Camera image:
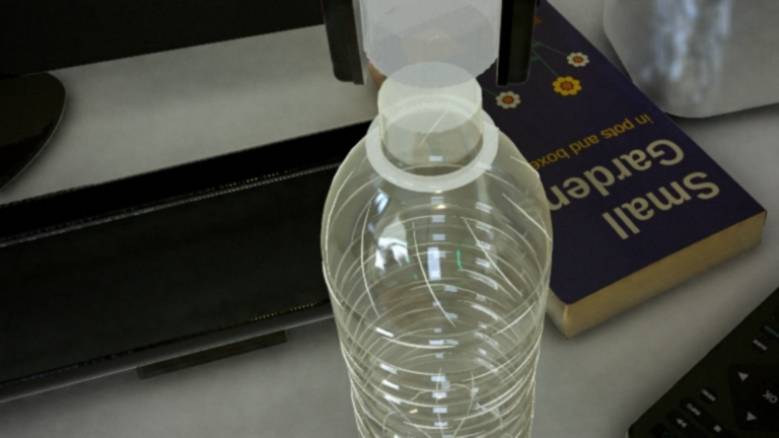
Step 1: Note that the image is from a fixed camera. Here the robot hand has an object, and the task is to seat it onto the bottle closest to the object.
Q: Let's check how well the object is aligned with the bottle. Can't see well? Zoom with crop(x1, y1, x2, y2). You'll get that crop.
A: crop(270, 0, 550, 280)
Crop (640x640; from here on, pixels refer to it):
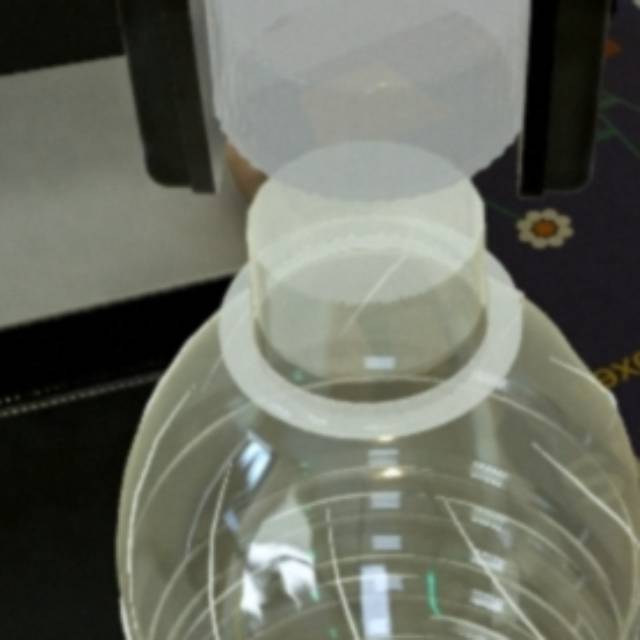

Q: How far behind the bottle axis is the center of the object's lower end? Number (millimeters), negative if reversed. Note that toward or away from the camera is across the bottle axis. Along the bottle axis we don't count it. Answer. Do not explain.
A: -4.9

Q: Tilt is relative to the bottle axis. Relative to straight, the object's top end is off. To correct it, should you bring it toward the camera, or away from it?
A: away

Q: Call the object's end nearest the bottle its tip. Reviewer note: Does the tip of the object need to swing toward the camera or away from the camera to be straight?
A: The tip needs to swing 4° toward the camera.

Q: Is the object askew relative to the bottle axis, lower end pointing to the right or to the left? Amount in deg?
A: 1° left

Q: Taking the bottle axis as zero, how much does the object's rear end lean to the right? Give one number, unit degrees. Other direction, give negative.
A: 1

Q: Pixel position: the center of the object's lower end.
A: [372, 86]

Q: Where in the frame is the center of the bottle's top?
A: [365, 219]

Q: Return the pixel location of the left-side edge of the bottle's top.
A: [245, 224]

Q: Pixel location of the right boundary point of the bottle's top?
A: [486, 213]

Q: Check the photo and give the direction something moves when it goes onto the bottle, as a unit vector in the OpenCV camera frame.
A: [0.07, 0.63, 0.77]

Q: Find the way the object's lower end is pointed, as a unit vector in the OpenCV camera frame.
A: [0.05, 0.58, 0.81]

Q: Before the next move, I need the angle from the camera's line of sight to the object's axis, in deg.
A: 47

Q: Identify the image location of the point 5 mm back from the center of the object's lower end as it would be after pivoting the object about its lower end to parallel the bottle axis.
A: [370, 42]

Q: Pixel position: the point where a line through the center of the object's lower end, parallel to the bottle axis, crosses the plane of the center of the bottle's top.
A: [378, 252]
